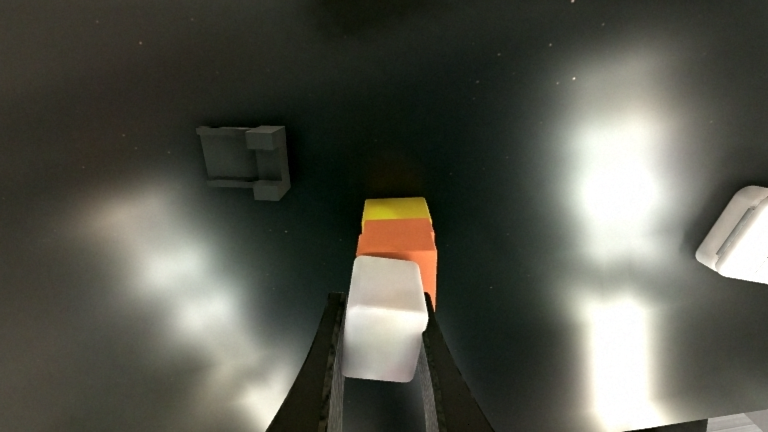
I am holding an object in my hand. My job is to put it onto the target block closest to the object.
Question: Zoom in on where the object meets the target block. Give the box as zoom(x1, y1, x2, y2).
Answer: zoom(290, 150, 500, 360)
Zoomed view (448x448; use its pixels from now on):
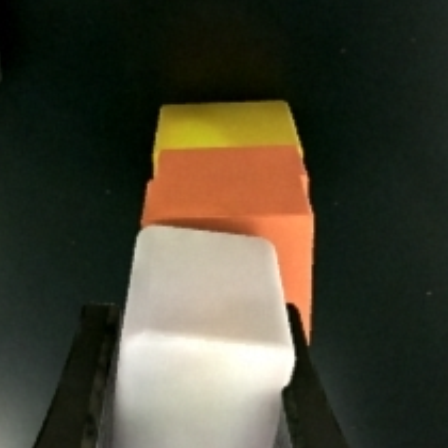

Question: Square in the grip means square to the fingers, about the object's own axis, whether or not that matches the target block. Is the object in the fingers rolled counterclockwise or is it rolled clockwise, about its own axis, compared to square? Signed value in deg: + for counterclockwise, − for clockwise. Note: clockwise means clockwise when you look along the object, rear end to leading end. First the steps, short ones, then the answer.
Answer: Across its leading end, its midline runs from (131, 290) to (262, 305)
Square in the fingers, that would run from (130, 299) to (263, 296)
So it's rolled about 9° clockwise
=> -9

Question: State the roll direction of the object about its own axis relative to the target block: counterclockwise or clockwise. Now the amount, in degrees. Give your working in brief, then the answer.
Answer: Across its leading end, its midline runs from (131, 290) to (262, 305)
Matched to the target block, that would run from (131, 300) to (263, 295)
So it's rolled about 10° clockwise
=> Clockwise, 10 deg

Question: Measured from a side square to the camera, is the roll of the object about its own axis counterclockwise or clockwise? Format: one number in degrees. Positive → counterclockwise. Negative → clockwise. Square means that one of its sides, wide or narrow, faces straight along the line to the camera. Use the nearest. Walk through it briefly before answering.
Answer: Across its leading end, its midline runs from (131, 290) to (262, 305)
Square to the camera, that would run from (130, 297) to (263, 298)
So it's rolled about 7° clockwise
=> -7

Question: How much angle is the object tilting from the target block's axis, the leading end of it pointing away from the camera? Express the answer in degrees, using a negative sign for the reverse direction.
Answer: 0
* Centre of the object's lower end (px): (197, 297)
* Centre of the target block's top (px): (229, 291)
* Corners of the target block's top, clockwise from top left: (139, 218), (315, 212), (310, 357), (152, 361)
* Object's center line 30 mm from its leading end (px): (196, 416)
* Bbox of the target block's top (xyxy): [139, 212, 315, 361]
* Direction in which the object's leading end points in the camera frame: [0.00, -0.41, 0.91]
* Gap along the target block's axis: 2.4 mm
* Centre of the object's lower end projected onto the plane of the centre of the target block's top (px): (197, 290)
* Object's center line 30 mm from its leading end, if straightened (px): (194, 416)
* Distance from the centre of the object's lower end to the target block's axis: 6.4 mm
